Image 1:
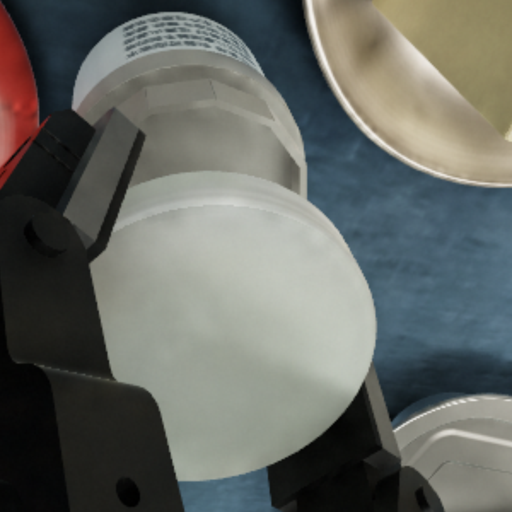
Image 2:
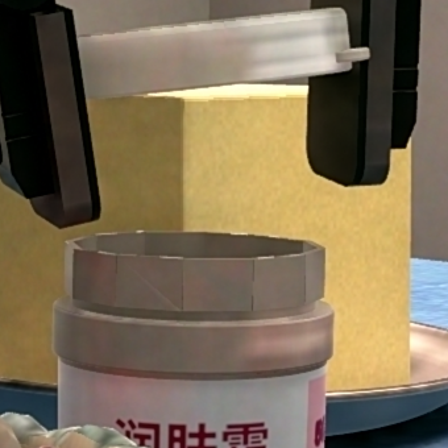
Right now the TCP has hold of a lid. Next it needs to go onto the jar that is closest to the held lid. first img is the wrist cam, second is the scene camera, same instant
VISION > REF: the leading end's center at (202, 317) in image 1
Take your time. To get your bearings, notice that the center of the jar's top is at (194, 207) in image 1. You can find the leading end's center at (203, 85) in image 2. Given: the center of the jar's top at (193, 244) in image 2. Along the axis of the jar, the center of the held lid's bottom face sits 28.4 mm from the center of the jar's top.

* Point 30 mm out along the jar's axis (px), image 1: (218, 311)
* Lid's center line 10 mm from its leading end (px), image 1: (208, 355)
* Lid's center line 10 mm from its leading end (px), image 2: (197, 28)
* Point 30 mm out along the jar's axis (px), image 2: (197, 75)
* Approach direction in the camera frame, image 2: [-0.02, 1.00, 0.04]
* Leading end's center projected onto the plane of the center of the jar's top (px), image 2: (200, 246)
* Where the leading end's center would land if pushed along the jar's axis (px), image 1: (182, 218)

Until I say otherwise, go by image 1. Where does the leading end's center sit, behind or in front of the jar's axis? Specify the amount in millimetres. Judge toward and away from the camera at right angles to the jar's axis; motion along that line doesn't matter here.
2 mm behind

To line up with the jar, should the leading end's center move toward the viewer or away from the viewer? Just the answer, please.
Toward

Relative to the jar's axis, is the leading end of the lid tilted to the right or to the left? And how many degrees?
1 degree right

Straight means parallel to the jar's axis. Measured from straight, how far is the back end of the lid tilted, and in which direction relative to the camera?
7°, toward the camera

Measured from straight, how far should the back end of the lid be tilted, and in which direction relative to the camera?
7°, away from the camera

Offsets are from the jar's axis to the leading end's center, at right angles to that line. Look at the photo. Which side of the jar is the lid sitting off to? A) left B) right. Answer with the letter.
A

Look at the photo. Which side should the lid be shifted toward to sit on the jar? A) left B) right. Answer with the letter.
B
